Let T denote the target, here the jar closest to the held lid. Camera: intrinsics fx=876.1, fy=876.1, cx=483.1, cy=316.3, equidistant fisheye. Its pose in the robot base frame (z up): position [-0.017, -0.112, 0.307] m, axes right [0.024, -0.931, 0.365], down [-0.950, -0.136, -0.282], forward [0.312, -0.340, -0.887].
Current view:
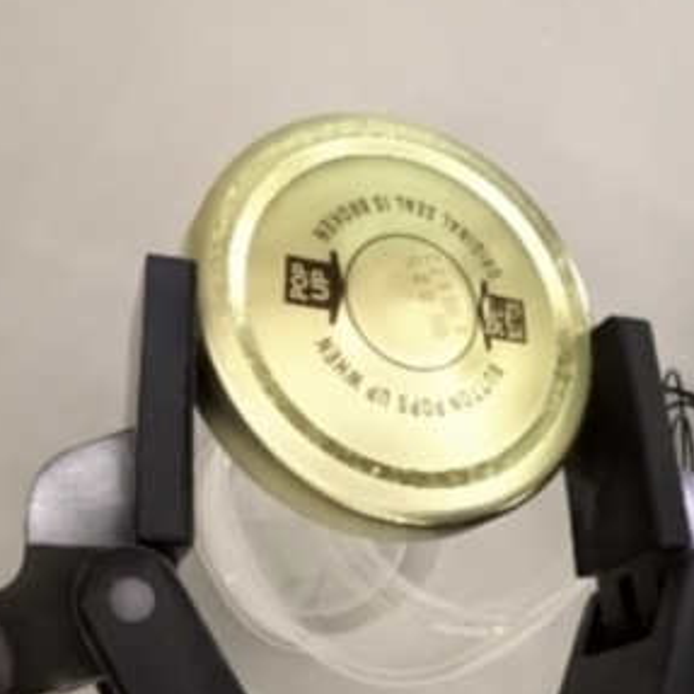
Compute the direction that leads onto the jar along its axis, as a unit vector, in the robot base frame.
[0.00, 0.00, -1.00]
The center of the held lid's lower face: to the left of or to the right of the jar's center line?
Left
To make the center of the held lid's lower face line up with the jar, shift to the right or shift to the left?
Right
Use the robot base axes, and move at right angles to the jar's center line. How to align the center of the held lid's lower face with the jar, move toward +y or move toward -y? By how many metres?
0.024 m -y
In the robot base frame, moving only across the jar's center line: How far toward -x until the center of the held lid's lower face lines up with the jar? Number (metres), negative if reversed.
0.016
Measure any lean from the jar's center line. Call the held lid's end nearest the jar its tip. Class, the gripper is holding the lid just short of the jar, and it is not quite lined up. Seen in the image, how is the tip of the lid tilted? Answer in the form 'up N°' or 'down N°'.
down 7.8°
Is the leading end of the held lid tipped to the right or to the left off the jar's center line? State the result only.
Left
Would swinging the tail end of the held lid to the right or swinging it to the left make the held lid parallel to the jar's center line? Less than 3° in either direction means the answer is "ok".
Left
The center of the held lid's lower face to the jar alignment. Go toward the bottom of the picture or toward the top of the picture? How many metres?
0.017 m down
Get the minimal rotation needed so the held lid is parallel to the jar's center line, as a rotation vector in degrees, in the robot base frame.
[-9, -8, 0]
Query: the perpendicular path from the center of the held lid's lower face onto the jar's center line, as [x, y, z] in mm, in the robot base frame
[-16.2, -23.8, 0.0]
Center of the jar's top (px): [494, 456]
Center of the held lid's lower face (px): [386, 325]
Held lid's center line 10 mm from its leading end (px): [414, 299]
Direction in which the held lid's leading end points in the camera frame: [-0.50, 0.39, 0.77]
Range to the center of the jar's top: 15.0 cm
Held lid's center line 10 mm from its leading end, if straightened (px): [404, 306]
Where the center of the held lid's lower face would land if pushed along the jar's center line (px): [364, 348]
